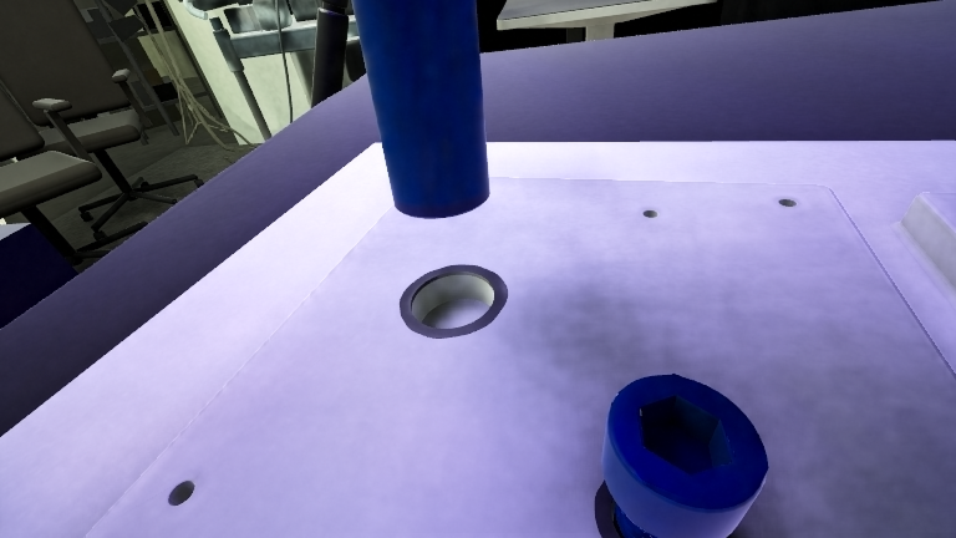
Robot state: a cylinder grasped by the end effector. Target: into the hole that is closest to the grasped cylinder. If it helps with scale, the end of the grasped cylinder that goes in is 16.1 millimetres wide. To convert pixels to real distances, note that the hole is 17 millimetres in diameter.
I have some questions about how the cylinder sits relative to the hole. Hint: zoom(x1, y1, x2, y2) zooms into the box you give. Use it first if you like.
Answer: zoom(220, 0, 670, 450)
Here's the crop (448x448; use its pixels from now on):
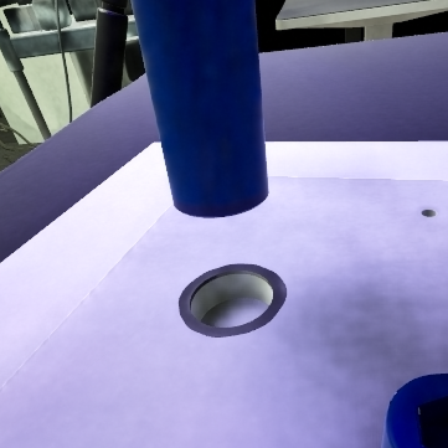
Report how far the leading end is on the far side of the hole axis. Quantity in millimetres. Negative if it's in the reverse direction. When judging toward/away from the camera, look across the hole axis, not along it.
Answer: -1
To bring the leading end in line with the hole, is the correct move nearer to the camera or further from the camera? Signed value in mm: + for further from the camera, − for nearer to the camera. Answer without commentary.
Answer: 1
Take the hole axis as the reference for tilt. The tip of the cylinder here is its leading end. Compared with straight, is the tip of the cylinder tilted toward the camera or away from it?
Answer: The tip is tilted 5° toward the camera.
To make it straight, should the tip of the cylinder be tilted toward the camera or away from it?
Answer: The tip should be tilted 5° away from the camera.
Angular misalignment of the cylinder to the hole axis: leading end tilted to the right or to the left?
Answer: left
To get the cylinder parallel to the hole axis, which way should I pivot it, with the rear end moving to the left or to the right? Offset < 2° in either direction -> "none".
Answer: left
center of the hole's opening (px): [231, 296]
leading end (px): [221, 198]
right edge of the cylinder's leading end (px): [268, 191]
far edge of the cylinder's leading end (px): [217, 182]
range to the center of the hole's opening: 8.3 cm
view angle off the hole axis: 49°
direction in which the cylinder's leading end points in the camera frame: [0.09, 0.84, 0.54]
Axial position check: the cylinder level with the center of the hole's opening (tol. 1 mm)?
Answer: no
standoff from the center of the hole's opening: 22 mm
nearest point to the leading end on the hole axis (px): [209, 198]
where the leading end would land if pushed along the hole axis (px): [241, 297]
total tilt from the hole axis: 6°
